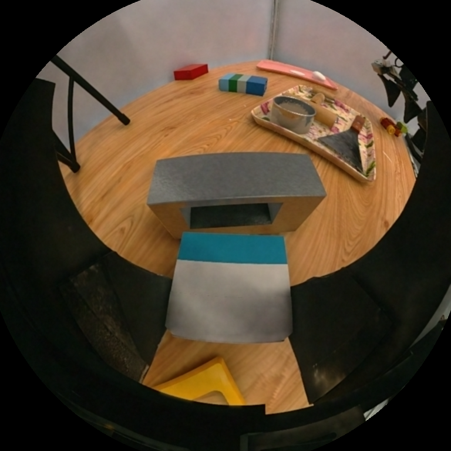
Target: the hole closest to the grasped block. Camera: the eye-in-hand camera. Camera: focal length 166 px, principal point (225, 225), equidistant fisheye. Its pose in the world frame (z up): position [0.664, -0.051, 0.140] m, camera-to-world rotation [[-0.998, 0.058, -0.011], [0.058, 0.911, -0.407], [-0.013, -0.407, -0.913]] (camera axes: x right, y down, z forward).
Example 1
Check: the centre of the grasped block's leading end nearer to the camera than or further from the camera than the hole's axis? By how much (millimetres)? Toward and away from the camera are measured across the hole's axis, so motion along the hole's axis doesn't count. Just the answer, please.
7.4 mm further
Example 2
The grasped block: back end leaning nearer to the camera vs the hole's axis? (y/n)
Yes
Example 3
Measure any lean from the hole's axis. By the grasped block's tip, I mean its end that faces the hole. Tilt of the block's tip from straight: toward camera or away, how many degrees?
Away, 12.5°
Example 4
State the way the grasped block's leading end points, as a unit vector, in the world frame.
[-0.11, -0.97, -0.21]
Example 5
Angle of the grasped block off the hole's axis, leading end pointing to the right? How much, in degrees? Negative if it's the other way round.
+5.8
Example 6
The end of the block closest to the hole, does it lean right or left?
It leans right.
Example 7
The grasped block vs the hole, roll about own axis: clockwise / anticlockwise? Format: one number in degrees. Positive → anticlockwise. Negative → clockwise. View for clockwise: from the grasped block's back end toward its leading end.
-0.1
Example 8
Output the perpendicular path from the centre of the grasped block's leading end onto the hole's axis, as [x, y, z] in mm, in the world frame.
[-0.3, 0.0, 7.5]
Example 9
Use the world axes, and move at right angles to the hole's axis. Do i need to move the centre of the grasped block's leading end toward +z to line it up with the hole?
Yes
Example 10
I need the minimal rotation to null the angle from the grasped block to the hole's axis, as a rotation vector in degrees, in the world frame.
[-12, 0, 7]
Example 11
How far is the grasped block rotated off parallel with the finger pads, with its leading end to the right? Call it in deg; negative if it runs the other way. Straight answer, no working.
+0.1
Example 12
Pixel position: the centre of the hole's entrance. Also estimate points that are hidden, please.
(231, 217)
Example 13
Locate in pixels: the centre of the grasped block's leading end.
(232, 246)
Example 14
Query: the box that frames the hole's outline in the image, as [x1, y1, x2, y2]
[178, 202, 283, 229]
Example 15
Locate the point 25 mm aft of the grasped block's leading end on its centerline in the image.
(231, 281)
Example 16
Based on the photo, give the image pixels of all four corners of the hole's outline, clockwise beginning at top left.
(178, 208), (283, 202), (271, 224), (190, 229)
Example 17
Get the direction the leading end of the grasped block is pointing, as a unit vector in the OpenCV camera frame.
[0.06, -0.81, 0.59]
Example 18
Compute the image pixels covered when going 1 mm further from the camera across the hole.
0.7
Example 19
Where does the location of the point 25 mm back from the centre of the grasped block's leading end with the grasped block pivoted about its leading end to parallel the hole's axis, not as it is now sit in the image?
(235, 283)
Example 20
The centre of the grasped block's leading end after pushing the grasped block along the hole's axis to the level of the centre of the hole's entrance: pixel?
(231, 221)
